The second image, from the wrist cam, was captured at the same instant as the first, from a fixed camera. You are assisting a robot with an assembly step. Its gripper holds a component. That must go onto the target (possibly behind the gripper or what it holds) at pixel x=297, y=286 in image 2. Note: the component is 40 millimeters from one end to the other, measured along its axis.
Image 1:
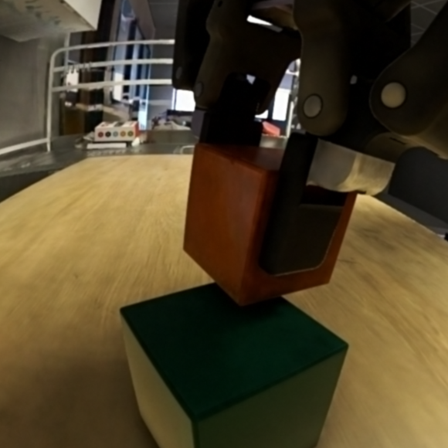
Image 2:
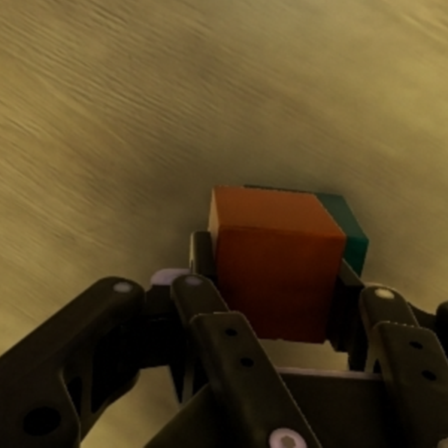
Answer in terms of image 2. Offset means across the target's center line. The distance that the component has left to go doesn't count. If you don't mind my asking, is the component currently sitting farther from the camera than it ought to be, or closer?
closer
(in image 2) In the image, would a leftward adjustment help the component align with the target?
No
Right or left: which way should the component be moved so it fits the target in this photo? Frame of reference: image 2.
right
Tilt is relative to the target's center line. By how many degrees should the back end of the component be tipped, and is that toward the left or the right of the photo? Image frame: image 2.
5°, toward the left.
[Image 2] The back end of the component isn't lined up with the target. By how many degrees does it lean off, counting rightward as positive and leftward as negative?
+5°
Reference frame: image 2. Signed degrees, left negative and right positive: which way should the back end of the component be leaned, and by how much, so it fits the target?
-5°
